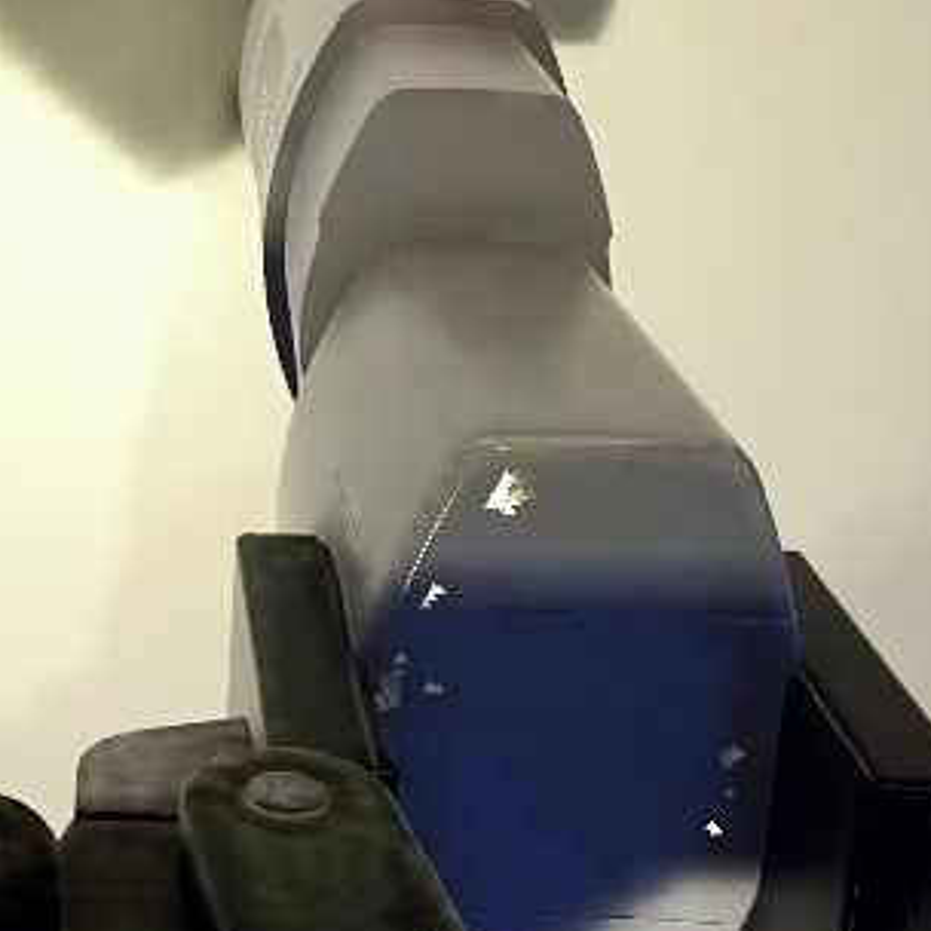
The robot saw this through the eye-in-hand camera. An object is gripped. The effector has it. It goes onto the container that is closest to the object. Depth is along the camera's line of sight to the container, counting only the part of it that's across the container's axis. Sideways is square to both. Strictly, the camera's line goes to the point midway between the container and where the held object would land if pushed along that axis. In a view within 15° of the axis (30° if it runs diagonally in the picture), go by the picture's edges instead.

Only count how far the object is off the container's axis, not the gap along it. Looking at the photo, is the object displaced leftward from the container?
Yes
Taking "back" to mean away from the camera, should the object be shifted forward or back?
forward
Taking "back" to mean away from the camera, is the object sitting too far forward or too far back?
too far back
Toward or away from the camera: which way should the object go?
Toward the camera
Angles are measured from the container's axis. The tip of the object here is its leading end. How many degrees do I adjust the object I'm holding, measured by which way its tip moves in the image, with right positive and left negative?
2.8°
